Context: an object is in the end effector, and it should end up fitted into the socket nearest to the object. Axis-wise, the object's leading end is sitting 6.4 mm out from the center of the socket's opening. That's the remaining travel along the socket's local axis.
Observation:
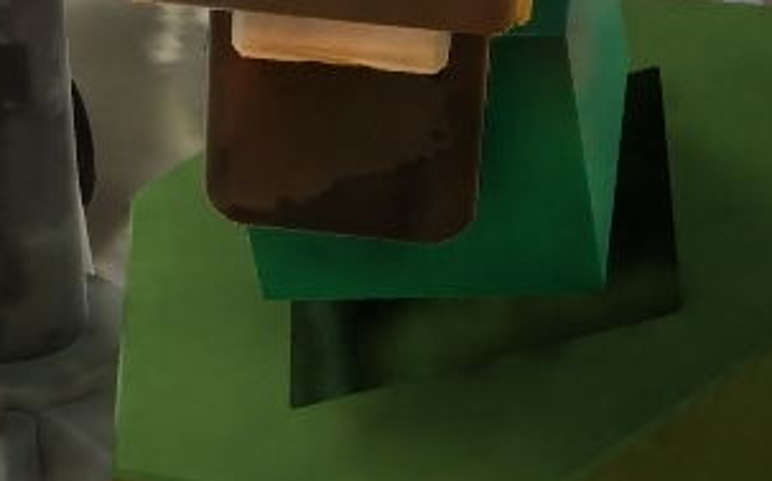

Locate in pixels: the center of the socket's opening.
(479, 233)

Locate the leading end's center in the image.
(449, 180)

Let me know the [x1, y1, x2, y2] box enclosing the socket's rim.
[288, 64, 682, 410]

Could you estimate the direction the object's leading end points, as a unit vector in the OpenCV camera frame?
[0.14, 0.71, 0.69]

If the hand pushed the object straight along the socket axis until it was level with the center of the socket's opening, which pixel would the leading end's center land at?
(472, 235)

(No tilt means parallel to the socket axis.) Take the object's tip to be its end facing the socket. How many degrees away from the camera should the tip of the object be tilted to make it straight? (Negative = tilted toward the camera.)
-7°

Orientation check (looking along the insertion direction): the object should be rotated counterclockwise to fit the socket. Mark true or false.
True

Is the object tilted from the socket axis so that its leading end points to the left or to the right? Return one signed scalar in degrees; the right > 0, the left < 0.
-9

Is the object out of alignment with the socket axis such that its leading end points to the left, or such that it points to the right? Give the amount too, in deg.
left, 9°

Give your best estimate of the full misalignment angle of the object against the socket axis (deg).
11°
